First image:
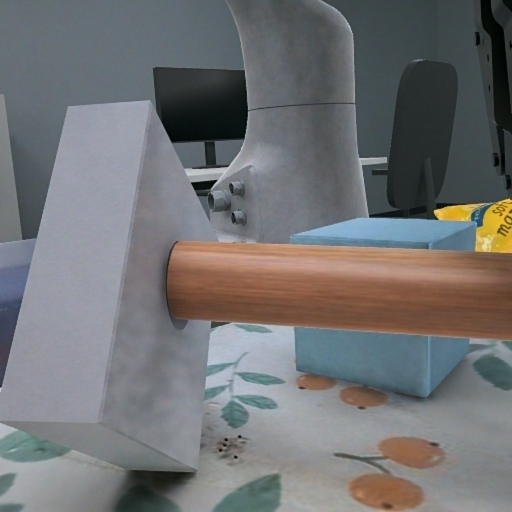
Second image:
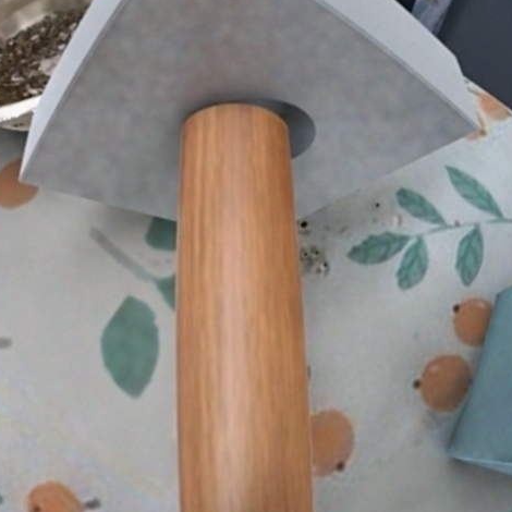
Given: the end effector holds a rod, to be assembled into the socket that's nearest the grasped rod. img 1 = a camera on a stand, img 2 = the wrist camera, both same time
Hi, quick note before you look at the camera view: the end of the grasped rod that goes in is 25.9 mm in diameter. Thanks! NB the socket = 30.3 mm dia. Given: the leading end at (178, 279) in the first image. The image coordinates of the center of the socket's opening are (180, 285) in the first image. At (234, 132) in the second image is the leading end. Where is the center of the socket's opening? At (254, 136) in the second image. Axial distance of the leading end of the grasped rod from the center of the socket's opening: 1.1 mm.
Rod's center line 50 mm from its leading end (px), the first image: (332, 288)
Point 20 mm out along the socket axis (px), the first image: (238, 284)
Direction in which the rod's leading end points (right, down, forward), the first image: [-0.98, -0.05, 0.17]
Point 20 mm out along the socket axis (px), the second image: (258, 208)
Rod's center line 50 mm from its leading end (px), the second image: (239, 345)
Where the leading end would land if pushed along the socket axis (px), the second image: (234, 129)
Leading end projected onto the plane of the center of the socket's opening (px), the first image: (175, 279)
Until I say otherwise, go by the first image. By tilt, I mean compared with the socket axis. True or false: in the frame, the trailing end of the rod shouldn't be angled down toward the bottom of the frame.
True
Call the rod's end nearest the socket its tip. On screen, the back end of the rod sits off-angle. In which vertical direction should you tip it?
Up
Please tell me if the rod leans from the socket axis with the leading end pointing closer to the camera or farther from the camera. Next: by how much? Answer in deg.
0°
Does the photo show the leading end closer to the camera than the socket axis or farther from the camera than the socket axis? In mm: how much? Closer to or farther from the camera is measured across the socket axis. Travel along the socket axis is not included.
Closer, 5.4 mm
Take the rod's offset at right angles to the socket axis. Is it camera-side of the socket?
Yes.
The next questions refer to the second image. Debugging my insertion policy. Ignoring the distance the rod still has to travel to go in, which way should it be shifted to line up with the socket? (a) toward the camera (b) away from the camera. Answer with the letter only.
b
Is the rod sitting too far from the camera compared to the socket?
No
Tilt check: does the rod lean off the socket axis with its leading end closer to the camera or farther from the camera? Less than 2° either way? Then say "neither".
Closer
